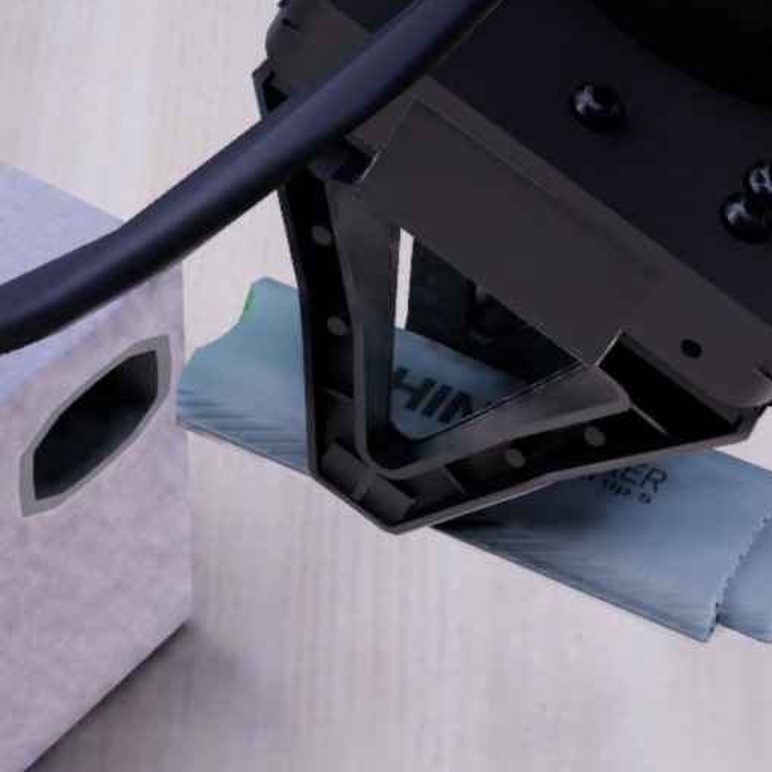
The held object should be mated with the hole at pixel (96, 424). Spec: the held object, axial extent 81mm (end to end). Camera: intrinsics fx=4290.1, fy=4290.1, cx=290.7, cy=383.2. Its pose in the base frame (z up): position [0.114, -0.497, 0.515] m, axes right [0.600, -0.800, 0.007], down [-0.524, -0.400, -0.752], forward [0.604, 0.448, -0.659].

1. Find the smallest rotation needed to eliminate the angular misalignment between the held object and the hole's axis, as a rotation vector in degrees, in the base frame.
[-3, 0, -8]

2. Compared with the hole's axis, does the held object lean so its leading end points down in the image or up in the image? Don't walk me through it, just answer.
down

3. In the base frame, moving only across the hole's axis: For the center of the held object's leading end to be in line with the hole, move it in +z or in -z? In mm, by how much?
11.8 mm -z

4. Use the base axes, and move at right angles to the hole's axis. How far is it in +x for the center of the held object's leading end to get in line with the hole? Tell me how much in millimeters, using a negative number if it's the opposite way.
-10.7

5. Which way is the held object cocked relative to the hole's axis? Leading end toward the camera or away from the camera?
toward

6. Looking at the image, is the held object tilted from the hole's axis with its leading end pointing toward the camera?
yes

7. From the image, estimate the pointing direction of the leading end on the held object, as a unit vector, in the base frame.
[-0.14, 0.99, 0.05]

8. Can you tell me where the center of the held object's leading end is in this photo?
(222, 350)

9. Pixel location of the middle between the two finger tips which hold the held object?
(403, 421)

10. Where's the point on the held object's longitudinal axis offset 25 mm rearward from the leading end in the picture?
(395, 420)

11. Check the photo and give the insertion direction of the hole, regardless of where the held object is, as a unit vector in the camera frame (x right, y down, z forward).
[-0.80, -0.40, 0.45]

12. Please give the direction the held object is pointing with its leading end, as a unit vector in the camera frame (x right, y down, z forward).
[-0.88, -0.35, 0.33]

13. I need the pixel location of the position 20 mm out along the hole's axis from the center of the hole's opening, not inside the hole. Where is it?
(219, 488)

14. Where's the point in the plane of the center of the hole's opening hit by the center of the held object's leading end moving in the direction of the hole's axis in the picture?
(146, 312)
